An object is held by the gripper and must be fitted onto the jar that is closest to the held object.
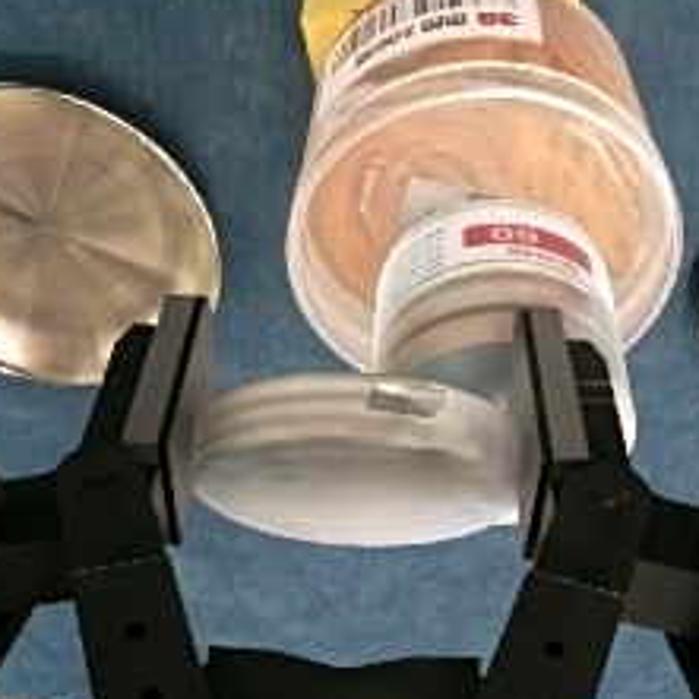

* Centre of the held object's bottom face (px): (357, 440)
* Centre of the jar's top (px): (502, 441)
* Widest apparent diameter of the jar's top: 269 px
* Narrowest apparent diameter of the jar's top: 181 px
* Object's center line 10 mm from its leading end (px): (354, 498)
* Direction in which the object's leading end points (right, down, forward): [0.05, -0.77, 0.64]
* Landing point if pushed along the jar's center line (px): (362, 380)
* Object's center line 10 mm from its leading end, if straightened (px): (353, 486)
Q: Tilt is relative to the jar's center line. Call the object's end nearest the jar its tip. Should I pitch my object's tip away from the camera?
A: Yes.
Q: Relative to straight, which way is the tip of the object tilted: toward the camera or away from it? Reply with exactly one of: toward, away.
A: toward
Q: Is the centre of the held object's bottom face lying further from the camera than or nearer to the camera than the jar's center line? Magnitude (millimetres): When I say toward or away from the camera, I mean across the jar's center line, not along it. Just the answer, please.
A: 15.3 mm nearer
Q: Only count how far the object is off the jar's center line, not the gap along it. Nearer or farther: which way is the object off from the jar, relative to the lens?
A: Nearer
